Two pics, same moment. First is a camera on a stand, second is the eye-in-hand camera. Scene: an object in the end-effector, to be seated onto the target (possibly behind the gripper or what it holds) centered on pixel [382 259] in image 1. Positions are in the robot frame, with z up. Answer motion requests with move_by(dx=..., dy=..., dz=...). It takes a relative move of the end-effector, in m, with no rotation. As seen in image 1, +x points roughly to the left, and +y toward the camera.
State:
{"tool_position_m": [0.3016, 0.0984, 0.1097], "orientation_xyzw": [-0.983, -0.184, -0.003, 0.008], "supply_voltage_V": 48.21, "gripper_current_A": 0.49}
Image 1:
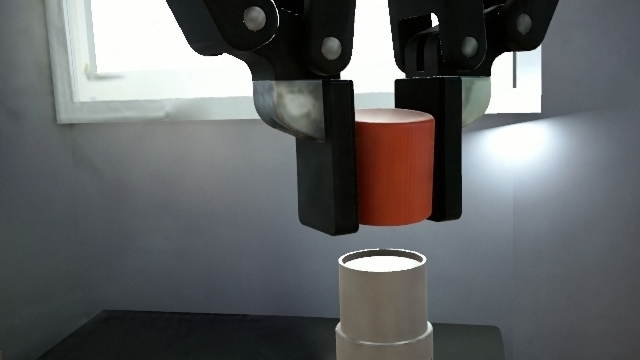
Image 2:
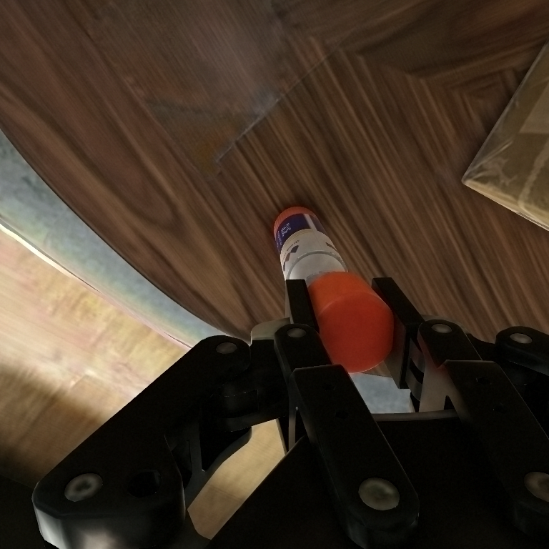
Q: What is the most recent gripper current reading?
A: 0.49 A
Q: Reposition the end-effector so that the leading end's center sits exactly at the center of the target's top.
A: move_by(dx=-0.0008, dy=-0.0035, dz=-0.0142)
